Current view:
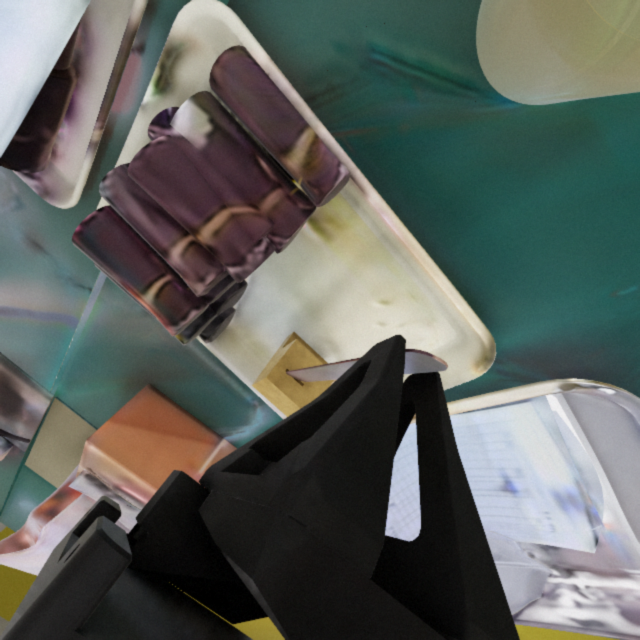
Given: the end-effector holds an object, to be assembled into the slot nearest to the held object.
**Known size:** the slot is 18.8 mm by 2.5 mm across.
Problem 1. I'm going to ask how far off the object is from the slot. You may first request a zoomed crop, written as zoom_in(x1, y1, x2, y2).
zoom_in(250, 320, 350, 420)
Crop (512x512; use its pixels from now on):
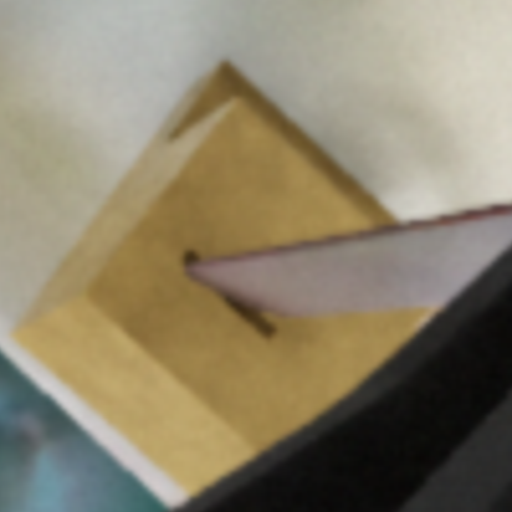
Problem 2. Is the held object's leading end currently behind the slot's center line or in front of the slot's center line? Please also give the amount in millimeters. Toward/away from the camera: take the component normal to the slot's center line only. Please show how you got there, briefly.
Leading end at (224, 292), slot at (229, 295)
Gap along the axis ≈ 8.3 mm
Pushed straight in, it lands at (200, 304)
Its miss has a component of 30.0 px toward the viewer
Scale that way ≈ 5.86 px/mm
Offset = 30.0 / 5.86 = 5.1 mm
Answer: 5.1 mm in front
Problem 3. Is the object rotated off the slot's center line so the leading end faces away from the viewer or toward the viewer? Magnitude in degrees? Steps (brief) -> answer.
If it were straight, the object would be seen about 29° from end-on
It's seen about 19° from end-on
Its tail end leans 29 - 19 = 10° toward the viewer, so its leading end points away from the viewer
Answer: 10 degrees away
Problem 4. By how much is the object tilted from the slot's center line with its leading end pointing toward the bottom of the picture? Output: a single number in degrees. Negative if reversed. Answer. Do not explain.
-6
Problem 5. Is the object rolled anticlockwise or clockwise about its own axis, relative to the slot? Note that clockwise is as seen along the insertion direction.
Anticlockwise
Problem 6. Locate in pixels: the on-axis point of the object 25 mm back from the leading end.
(286, 284)
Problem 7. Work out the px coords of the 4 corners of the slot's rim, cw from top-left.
(189, 248), (277, 329), (269, 341), (180, 260)
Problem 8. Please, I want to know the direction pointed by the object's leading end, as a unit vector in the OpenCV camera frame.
[-0.40, 0.20, 0.89]
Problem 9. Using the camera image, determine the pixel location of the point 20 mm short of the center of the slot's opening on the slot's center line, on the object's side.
(291, 266)
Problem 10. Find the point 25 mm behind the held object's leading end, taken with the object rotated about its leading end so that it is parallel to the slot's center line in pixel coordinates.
(306, 254)
